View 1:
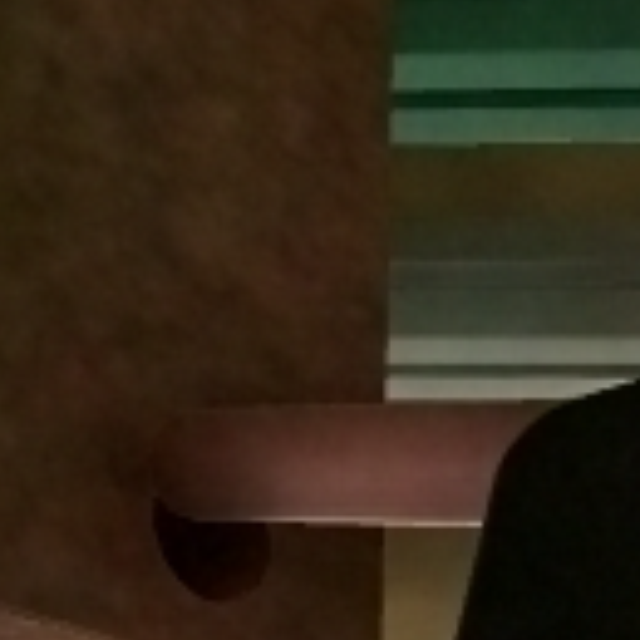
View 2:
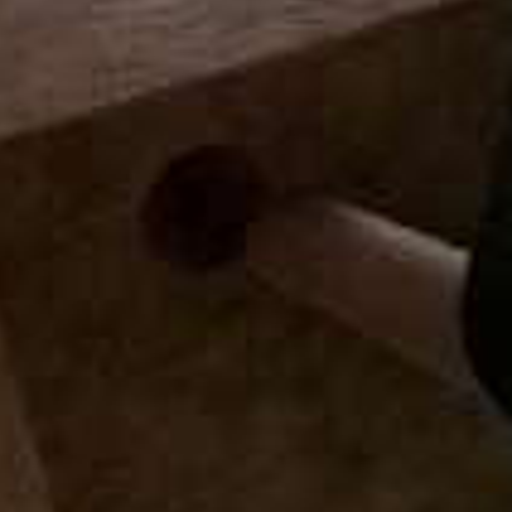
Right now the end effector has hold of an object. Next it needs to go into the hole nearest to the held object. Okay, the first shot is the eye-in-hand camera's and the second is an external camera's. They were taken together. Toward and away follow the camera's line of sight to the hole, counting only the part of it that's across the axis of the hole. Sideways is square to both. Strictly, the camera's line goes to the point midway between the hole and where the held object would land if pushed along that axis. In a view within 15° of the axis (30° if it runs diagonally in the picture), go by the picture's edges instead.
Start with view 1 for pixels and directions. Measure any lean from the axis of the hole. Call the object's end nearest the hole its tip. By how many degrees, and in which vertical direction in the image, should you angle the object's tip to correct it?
14.3° down
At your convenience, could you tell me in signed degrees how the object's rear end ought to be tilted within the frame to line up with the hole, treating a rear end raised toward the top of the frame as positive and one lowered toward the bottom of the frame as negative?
+14.3°
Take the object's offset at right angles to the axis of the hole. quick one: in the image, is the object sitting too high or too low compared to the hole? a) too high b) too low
a
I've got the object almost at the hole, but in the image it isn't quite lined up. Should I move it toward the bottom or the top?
bottom
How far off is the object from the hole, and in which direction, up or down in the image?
4.1 mm up
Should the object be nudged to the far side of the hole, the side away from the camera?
Yes
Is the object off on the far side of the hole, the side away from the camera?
No
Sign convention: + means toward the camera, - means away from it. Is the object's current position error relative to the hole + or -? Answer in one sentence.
The error is +.
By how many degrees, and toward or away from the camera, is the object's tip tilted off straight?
8.3 degrees, away from the camera.
